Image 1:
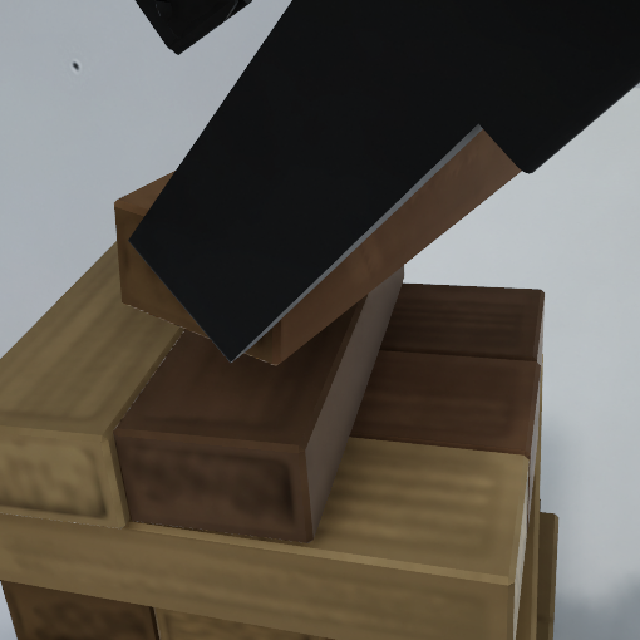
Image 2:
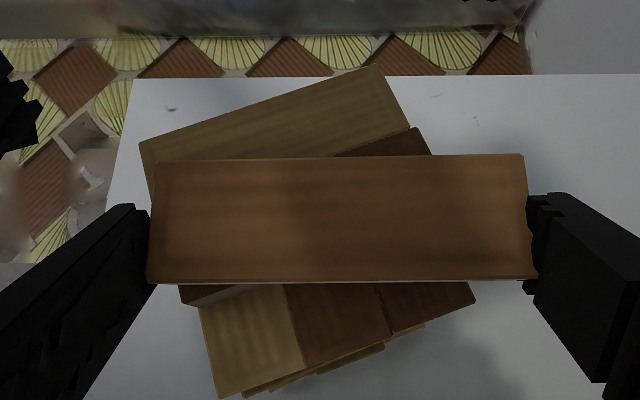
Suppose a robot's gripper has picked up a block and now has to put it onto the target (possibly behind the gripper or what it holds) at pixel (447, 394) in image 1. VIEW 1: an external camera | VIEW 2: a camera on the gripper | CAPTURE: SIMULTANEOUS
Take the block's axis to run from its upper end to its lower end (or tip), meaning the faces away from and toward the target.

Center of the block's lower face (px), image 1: [353, 225]
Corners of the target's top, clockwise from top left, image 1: [379, 347], [540, 357], [532, 453], [347, 435]
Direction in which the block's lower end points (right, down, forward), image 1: [0.01, 0.86, 0.51]
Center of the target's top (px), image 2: [336, 305]
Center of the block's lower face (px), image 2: [337, 228]
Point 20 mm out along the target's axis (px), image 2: [335, 296]
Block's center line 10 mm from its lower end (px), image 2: [337, 219]
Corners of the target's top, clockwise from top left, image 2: [279, 278], [361, 248], [396, 334], [307, 368]
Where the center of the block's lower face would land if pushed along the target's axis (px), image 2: [337, 251]
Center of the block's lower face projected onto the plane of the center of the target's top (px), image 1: [362, 368]

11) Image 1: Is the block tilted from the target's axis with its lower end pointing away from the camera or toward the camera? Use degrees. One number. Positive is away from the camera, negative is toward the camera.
3

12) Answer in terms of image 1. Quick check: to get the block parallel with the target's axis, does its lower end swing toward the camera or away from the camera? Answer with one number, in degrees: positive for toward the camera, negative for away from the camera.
3

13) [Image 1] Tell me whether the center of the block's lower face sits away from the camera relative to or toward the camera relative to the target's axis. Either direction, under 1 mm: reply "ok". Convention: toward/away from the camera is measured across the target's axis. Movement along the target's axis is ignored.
Away

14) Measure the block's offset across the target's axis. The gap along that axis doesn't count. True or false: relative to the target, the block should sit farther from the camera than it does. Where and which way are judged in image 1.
False

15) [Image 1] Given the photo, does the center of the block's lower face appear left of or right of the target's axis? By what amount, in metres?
0.011 m left

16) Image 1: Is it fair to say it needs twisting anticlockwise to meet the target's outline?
Yes

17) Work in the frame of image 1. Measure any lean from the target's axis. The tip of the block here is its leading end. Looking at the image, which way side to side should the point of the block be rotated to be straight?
Right

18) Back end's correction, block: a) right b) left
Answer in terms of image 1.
b

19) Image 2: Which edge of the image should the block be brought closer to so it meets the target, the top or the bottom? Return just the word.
bottom
